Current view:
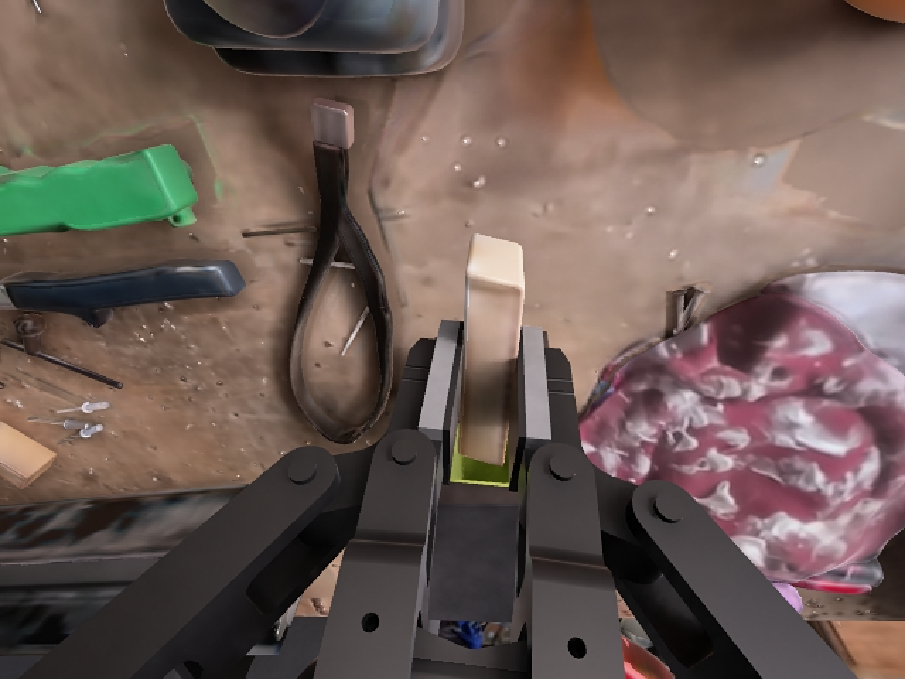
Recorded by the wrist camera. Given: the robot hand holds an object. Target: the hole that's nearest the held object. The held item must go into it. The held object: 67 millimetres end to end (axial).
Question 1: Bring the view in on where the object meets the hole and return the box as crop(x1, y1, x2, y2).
crop(340, 210, 660, 530)
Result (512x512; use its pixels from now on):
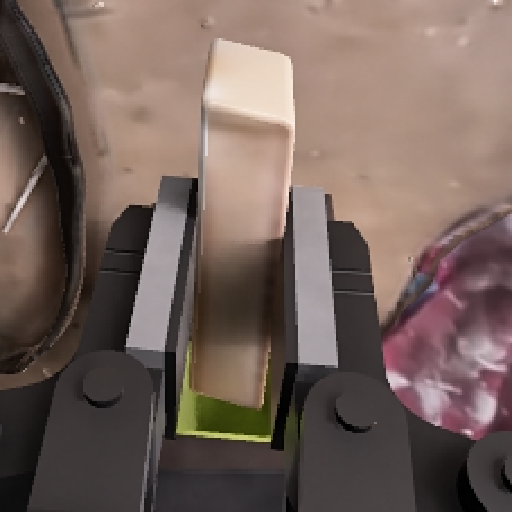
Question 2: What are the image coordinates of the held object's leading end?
(228, 368)
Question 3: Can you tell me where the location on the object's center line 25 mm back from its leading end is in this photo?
(237, 280)
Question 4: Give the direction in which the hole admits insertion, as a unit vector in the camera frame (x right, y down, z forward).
[0.12, 0.87, 0.48]
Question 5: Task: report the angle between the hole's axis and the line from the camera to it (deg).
47
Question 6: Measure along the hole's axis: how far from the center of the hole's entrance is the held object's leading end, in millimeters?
3 mm
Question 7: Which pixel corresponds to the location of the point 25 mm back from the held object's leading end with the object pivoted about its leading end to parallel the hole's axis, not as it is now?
(217, 265)
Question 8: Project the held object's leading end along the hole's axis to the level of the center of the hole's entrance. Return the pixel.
(230, 379)
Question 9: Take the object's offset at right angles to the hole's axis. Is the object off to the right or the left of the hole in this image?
The right
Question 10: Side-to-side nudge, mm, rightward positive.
-1 mm
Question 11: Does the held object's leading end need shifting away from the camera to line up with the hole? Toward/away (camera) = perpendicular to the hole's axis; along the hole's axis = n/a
No
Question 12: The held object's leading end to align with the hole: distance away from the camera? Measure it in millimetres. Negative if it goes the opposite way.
-2
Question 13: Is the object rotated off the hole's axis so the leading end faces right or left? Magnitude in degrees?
8° left
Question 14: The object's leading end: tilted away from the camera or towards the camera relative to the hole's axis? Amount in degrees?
11° away
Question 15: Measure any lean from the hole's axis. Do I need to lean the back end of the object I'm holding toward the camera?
No.
